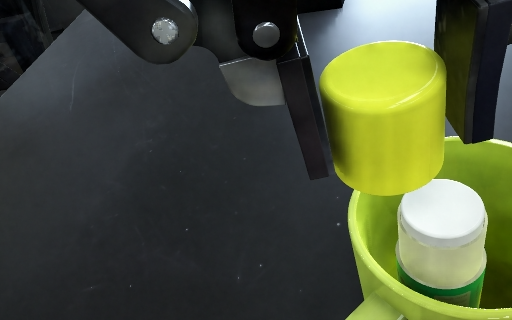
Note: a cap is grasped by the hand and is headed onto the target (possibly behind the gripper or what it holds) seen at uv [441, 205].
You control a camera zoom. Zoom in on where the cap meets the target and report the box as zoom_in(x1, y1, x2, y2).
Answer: zoom_in(242, 50, 512, 320)
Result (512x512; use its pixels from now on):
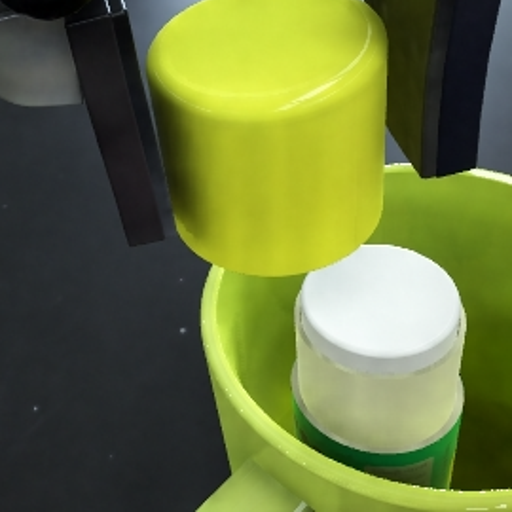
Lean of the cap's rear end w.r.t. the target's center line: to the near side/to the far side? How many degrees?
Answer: Near side, 1°
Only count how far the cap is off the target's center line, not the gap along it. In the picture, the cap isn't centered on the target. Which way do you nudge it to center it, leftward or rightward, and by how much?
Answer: Rightward, 15.3 mm
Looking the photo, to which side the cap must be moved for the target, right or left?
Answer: Right
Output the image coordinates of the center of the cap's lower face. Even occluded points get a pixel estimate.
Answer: [273, 201]
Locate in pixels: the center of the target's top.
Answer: [377, 294]
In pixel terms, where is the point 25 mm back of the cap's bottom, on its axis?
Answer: [262, 66]
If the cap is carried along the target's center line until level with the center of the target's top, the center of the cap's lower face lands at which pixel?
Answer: [282, 303]
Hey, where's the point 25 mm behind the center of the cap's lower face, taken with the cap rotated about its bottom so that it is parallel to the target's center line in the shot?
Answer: [262, 65]
